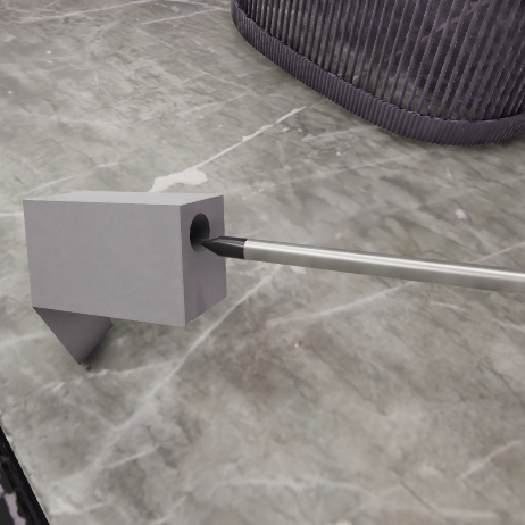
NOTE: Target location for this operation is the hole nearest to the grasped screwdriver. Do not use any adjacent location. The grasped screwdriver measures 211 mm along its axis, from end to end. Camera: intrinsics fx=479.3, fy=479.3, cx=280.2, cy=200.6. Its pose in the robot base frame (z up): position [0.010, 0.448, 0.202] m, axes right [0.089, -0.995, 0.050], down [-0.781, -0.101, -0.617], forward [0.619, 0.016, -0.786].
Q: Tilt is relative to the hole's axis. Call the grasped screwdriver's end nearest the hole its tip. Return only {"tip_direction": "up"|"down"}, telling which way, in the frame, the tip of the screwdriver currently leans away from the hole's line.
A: {"tip_direction": "up"}
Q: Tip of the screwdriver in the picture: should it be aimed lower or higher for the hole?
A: lower
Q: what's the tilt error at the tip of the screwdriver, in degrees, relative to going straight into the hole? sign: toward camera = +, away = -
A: +3°
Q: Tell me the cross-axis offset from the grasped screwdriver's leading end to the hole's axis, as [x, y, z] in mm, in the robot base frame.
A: [4.7, -1.3, -1.6]
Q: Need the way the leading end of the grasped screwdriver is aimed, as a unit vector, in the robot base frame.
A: [0.16, 0.96, -0.23]
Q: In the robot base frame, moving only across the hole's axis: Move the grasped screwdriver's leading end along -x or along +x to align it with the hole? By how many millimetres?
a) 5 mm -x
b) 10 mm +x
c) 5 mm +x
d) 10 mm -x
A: c
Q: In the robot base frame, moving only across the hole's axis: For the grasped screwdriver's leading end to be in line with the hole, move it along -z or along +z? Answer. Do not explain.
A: -z
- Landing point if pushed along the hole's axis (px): (192, 243)
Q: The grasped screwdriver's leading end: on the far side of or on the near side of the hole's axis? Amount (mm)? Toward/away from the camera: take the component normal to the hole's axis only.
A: 4 mm to the near side
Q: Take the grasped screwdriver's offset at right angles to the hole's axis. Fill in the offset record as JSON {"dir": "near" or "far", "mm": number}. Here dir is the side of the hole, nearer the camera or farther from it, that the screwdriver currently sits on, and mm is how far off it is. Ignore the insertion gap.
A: {"dir": "near", "mm": 4}
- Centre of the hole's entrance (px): (200, 233)
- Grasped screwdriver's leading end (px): (202, 243)
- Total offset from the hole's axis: 5 mm
